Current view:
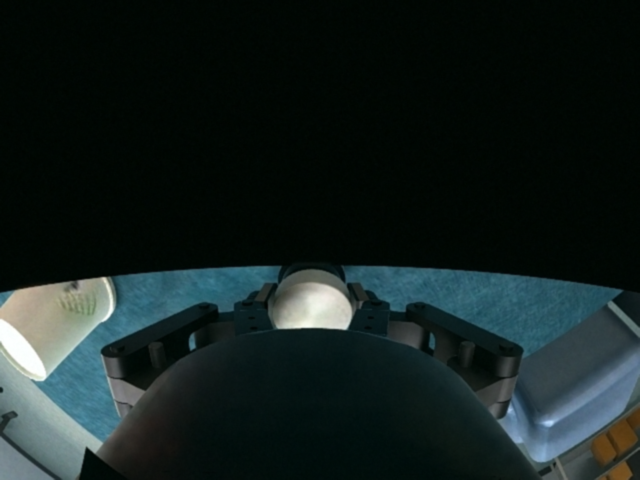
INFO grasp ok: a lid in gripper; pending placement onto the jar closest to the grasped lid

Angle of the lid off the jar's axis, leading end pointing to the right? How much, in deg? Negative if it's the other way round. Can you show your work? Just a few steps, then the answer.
Leading end at (312, 301)
10 mm back along its center line: (312, 313)
If it were straight, that would be at (312, 312)
The difference has a component of 0.2 px to the right
At about 2.0 px/mm, that's 0.2 / 2.0 = 0.1 mm
Its tail end leans asin(0.1 / 10) = 1° that way, so its leading end points to the left
Final answer: -1

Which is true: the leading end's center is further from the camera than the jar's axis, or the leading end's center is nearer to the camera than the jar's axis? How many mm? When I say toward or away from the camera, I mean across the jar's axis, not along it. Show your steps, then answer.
Leading end at (312, 301), jar at (311, 294)
Gap along the axis ≈ 8.8 mm
Pushed straight on, it lands at (312, 291)
Its miss has a component of 3.0 px nearer to the camera
Scale that way ≈ 1.48 px/mm
Offset = 3.0 / 1.48 = 2.0 mm
Final answer: nearer, 2.0 mm
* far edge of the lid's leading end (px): (311, 329)
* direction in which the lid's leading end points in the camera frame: [-0.02, -0.44, 0.90]
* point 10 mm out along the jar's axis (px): (311, 305)
